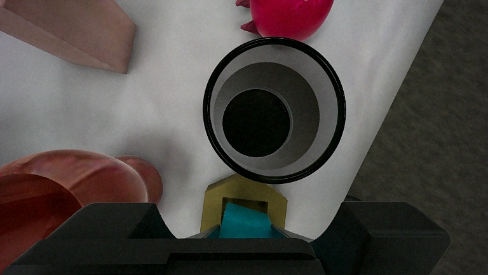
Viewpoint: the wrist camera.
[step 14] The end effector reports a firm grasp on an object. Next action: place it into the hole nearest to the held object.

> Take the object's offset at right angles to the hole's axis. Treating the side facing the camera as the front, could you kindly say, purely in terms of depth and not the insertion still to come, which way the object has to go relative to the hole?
Toward the front
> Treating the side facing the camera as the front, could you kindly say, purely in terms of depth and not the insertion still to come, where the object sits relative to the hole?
Behind it
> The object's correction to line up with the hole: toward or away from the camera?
Toward
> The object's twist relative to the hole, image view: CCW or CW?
CW
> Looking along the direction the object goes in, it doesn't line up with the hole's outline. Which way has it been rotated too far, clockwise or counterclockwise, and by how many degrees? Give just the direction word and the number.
clockwise 10.7
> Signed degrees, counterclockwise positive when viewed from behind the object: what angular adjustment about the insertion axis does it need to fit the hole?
+10.7
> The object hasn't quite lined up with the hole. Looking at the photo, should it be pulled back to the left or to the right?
It should be pulled back to the right.
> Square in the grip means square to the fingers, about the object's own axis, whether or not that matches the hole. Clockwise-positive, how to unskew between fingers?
-17.7°
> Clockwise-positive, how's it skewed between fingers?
+17.7°
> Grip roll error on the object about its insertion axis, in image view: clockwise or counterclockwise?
clockwise
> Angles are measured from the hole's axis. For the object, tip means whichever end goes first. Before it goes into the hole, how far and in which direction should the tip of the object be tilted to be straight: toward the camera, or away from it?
4.3° toward the camera
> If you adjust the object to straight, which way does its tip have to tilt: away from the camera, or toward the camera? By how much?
Toward the camera, 4.3 degrees
